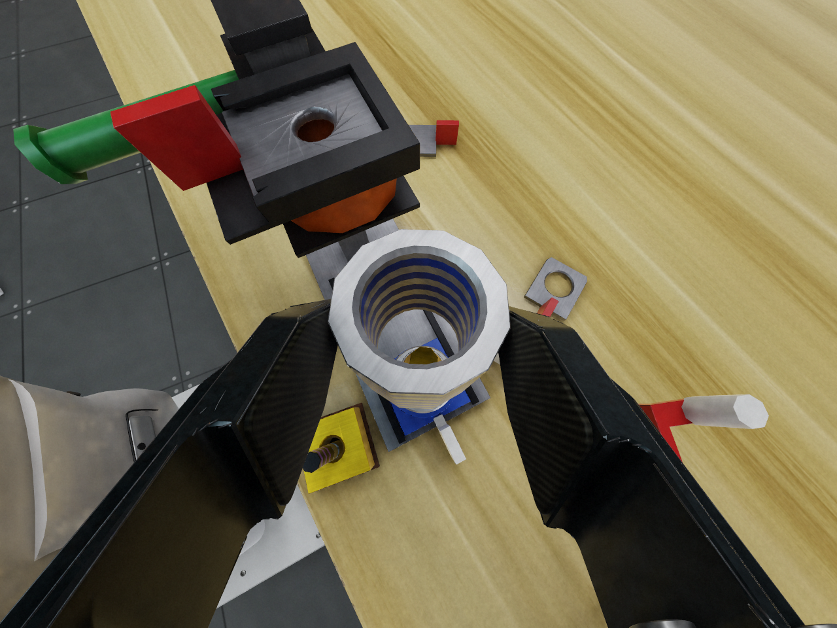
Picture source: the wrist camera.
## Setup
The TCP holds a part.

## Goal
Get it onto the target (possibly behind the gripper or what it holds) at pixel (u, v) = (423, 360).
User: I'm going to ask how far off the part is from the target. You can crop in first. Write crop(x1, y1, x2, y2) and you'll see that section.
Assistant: crop(320, 260, 490, 430)
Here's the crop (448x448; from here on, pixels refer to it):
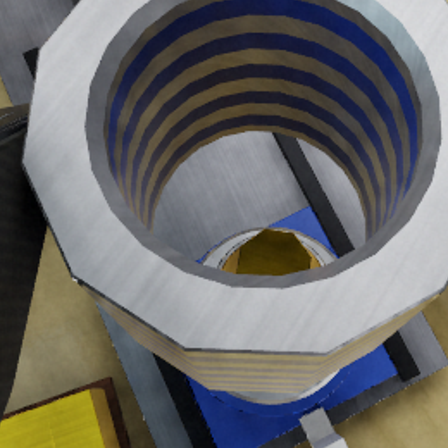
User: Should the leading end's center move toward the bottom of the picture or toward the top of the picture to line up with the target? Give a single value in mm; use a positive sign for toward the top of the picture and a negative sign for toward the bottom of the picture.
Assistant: -4.2
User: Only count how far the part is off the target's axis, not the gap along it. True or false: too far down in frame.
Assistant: False
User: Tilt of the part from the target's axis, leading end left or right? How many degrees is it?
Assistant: 1° left
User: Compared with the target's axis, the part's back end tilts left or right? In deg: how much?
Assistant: 1° right
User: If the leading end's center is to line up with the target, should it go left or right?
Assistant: Right
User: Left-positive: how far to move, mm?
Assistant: -2.3 mm
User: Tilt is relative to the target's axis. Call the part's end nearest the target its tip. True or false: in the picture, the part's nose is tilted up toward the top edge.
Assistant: False
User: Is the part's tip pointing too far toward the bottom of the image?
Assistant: Yes
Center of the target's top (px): (274, 266)
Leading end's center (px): (259, 231)
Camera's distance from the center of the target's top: 12.2 cm
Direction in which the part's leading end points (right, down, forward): [-0.01, 0.38, 0.93]
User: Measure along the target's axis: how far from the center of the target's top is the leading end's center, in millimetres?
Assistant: Hard to tell from nearly end-on: probably 0 to 10 mm. A side view would help.
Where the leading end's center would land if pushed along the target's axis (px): (259, 239)
